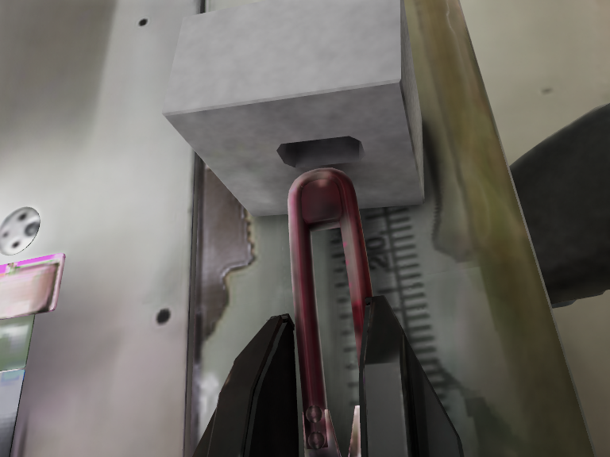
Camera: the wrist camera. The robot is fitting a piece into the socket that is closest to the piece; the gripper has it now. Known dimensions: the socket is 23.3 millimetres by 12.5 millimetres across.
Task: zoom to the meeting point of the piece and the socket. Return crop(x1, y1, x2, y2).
crop(160, 60, 520, 420)
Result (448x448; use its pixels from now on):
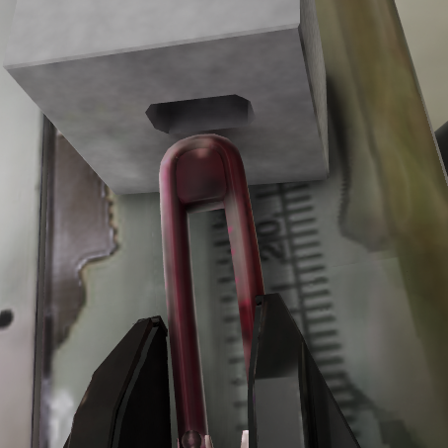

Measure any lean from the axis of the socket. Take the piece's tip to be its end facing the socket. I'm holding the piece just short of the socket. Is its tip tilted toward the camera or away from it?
Toward the camera.

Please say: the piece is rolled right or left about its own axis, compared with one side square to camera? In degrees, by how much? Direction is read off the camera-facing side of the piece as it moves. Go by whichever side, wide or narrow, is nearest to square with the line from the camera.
left, 7.3°

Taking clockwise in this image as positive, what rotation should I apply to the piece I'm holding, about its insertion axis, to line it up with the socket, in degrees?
-5.3°

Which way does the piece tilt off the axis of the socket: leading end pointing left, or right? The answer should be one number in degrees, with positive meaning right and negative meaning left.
-8.5

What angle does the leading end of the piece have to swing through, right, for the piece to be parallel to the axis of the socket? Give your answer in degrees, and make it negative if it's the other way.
8.5

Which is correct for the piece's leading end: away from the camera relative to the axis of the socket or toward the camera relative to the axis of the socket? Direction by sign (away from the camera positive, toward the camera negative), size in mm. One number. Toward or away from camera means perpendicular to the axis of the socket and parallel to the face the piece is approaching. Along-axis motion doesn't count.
6.3

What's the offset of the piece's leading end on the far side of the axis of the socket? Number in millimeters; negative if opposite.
6.3

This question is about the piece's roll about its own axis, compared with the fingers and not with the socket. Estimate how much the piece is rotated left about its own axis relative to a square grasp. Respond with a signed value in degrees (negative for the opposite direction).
-6.3
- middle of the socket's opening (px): (200, 115)
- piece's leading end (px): (199, 139)
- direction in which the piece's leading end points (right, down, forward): [-0.08, -0.93, 0.36]
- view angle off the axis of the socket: 57.2°
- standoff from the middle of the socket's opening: 2.3 mm
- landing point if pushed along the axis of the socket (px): (199, 130)
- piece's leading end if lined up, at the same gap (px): (199, 124)
